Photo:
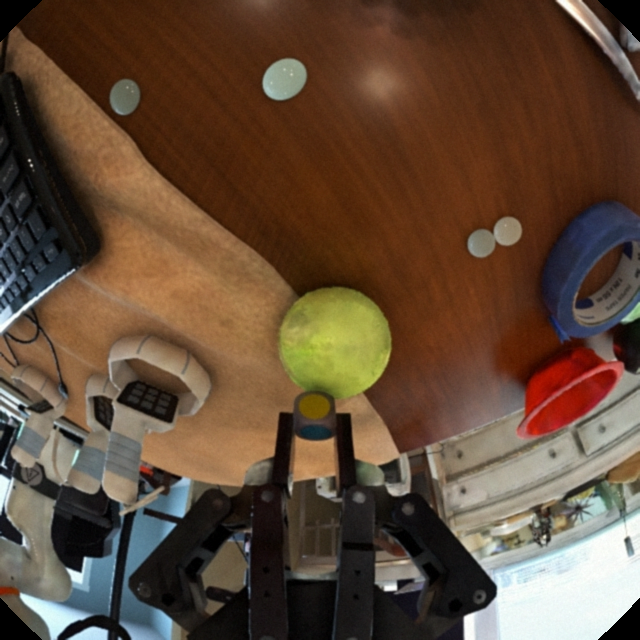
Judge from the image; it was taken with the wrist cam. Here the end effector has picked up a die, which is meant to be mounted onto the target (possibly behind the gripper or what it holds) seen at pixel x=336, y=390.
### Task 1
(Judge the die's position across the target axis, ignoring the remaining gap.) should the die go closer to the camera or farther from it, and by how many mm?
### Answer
closer to the camera, 5 mm

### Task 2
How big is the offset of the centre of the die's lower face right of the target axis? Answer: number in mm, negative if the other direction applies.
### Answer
-11

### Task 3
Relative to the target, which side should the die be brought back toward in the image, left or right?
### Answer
Right

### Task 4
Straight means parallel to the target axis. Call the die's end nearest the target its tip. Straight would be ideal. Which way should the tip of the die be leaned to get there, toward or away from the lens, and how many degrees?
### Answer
Toward the lens, 3°

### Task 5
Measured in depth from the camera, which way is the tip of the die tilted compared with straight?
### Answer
Away from the camera
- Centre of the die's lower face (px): (314, 400)
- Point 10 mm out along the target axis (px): (336, 407)
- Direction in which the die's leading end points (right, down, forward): [-0.01, -0.64, 0.77]
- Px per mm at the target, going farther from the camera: 1.1
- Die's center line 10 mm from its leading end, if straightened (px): (314, 417)
